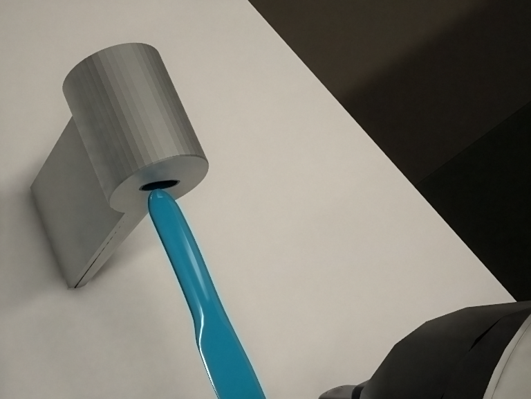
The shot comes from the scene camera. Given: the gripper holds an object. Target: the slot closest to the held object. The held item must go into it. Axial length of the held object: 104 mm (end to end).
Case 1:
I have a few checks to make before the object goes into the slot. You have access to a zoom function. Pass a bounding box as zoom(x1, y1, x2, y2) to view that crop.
zoom(70, 120, 260, 310)
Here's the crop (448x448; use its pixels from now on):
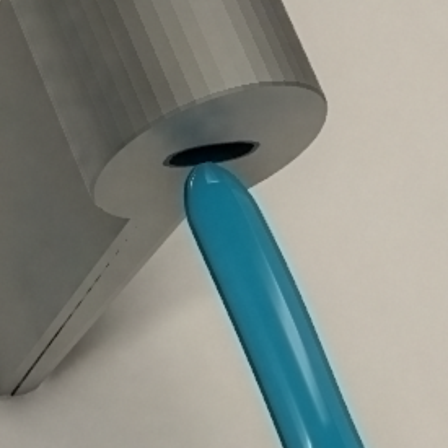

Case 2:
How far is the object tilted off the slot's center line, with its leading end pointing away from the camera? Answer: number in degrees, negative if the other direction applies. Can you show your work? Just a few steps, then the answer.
If it were straight, the object would be seen about 67° from end-on
It's seen about 74° from end-on
Its tail end leans 74 - 67 = 7° further from the camera, so its leading end points nearer to the camera
Answer: -7

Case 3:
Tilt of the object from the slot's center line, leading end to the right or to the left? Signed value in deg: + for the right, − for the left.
0

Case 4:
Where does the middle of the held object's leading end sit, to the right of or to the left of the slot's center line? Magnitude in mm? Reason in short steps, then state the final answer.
Leading end at (202, 165), slot at (211, 154)
Gap along the axis ≈ 2.0 mm
Pushed straight in, it lands at (197, 153)
Its miss has a component of 13.4 px to the left
Scale that way ≈ 7.08 px/mm
Offset = 13.4 / 7.08 = 1.9 mm
Answer: Left, 1.9 mm

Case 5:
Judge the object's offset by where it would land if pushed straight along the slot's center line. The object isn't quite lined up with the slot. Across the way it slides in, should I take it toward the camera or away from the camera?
away

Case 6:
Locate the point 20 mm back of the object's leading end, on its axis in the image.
(256, 292)

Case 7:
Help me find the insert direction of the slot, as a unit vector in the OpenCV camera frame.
[-0.40, -0.85, 0.35]

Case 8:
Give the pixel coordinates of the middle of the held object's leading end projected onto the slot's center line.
(216, 165)
